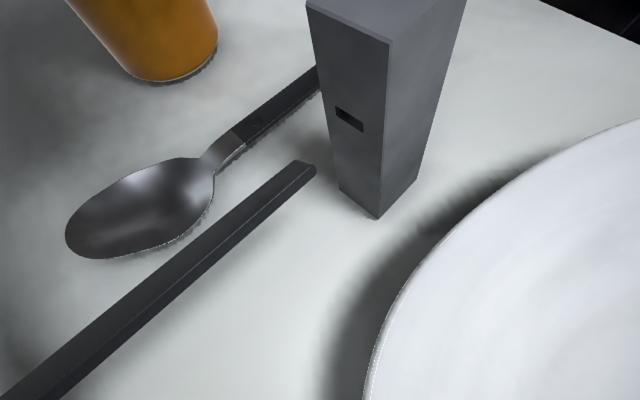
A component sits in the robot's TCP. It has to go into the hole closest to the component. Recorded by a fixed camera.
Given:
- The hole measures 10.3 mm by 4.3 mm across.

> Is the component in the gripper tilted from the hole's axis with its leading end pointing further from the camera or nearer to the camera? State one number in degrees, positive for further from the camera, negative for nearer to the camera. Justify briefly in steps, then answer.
Leading end at (308, 163)
50 mm back along its center line: (124, 316)
If it were straight, that would be at (137, 322)
The difference has a component of 5.0 px nearer to the camera
At about 2.38 px/mm, that's 5.0 / 2.38 = 2.1 mm
Its rear end leans asin(2.1 / 50) = 2° that way, so its leading end points further from the camera
Final answer: +2
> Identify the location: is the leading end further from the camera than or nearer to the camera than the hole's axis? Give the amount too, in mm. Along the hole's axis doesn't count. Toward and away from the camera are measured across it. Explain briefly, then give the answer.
Leading end at (308, 163), hole at (349, 119)
Gap along the axis ≈ 18.5 mm
Pushed straight in, it lands at (359, 116)
Its miss has a component of 9.3 px nearer to the camera
Scale that way ≈ 1.84 px/mm
Offset = 9.3 / 1.84 = 5.1 mm
Final answer: nearer, 5.1 mm
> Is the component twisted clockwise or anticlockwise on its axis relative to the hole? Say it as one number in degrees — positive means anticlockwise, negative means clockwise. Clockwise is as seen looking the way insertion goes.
+30
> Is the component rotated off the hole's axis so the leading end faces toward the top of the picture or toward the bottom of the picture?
down
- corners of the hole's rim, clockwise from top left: (334, 104), (363, 123), (363, 133), (336, 115)
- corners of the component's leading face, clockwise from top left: (297, 156), (315, 162), (320, 172), (302, 165)
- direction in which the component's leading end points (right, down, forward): [0.72, -0.64, 0.27]
